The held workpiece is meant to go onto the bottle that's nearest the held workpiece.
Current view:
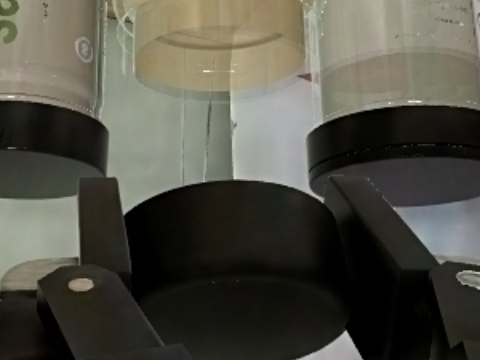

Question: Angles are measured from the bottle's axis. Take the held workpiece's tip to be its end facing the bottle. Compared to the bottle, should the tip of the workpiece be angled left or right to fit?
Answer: Right.
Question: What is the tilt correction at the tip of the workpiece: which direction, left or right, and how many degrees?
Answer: Right, 5°
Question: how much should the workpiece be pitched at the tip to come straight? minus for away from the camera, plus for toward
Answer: +17°
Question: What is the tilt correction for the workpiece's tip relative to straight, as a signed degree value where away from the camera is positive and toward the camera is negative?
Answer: -17°
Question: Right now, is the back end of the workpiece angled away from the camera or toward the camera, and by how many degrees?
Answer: Toward the camera, 17 degrees
